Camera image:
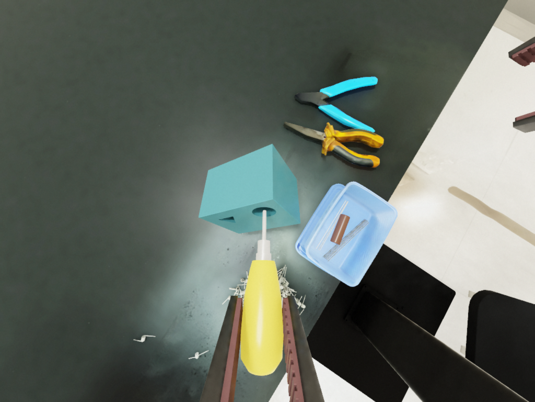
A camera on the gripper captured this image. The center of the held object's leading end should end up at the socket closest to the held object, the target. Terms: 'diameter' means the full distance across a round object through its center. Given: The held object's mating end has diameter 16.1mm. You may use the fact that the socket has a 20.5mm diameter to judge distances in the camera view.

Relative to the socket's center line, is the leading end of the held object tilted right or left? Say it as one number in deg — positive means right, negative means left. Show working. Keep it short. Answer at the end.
Leading end at (264,210)
50 mm back along its center line: (263,279)
If it were straight, that would be at (263,279)
The difference has a component of 0.5 px left
At about 1.49 px/mm, that's 0.5 / 1.49 = 0.3 mm
Its tail end leans asin(0.3 / 50) = 0° that way
=> 0

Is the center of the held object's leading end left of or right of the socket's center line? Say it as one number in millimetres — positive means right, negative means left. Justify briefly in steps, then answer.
Leading end at (264,210), socket at (264,212)
Gap along the axis ≈ 2.1 mm
Pushed straight in, it lands at (264,208)
Its miss has a component of 0.5 px right
Scale that way ≈ 1.2 px/mm
Offset = 0.5 / 1.2 = 0.4 mm
=> 0.4

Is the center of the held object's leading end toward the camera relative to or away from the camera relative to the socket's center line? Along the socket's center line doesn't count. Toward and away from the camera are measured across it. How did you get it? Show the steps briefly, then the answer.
Leading end at (264,210), socket at (264,212)
Gap along the axis ≈ 2.1 mm
Pushed straight in, it lands at (264,208)
Its miss has a component of 3.9 px toward the camera
Scale that way ≈ 0.49 px/mm
Offset = 3.9 / 0.49 = 8.0 mm
=> Toward

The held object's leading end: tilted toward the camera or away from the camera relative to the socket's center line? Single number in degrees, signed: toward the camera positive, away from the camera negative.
3

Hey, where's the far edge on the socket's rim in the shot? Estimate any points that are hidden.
(264,216)

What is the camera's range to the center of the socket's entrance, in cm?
14.1 cm

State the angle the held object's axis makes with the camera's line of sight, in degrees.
69°

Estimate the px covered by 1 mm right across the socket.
1.2
